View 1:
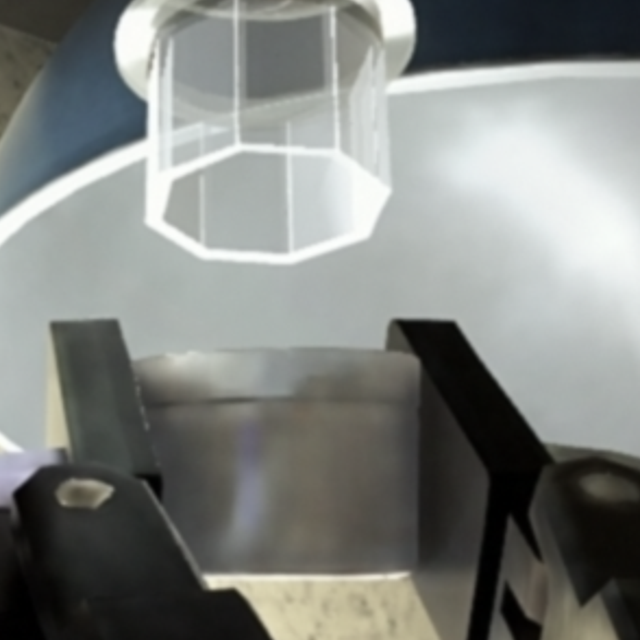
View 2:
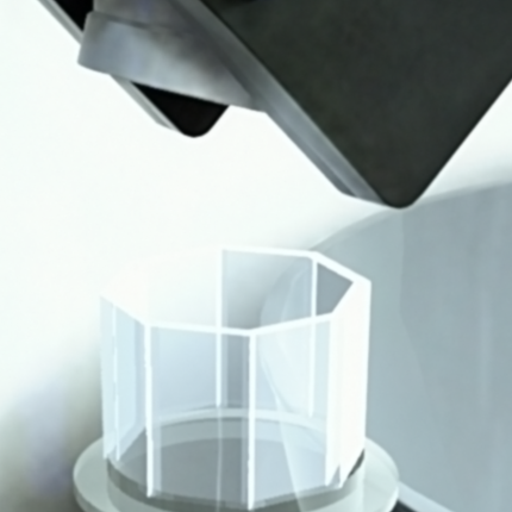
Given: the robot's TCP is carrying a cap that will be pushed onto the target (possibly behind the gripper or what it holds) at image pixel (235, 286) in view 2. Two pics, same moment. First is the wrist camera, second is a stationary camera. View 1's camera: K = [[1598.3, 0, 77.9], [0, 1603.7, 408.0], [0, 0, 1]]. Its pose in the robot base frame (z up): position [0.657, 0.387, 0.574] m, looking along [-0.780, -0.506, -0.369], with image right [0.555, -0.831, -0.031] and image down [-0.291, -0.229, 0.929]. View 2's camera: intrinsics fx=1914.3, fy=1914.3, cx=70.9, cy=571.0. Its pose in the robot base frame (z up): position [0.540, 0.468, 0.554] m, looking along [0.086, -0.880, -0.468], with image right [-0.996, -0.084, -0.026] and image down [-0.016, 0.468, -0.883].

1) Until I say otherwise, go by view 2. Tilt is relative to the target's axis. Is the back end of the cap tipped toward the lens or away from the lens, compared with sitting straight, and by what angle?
Away from the lens, 11°
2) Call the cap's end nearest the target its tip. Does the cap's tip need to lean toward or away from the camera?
It needs to lean away from the camera.
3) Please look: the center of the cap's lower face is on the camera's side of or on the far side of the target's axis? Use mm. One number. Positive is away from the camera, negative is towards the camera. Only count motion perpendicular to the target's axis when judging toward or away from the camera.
-0.2
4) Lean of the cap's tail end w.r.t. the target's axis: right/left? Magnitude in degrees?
right, 13 degrees
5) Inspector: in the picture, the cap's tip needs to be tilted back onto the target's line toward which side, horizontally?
Right
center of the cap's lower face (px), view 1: (264, 364)
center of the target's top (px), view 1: (265, 207)
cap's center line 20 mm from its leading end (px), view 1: (268, 560)
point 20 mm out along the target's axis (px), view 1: (267, 380)
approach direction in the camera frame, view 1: [0.03, -0.93, 0.37]
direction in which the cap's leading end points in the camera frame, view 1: [-0.01, -1.00, 0.08]
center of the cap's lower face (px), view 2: (241, 101)
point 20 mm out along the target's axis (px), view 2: (238, 81)
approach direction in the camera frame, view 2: [0.03, 0.88, 0.47]
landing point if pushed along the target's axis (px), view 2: (238, 287)
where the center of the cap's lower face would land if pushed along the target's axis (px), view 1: (262, 207)
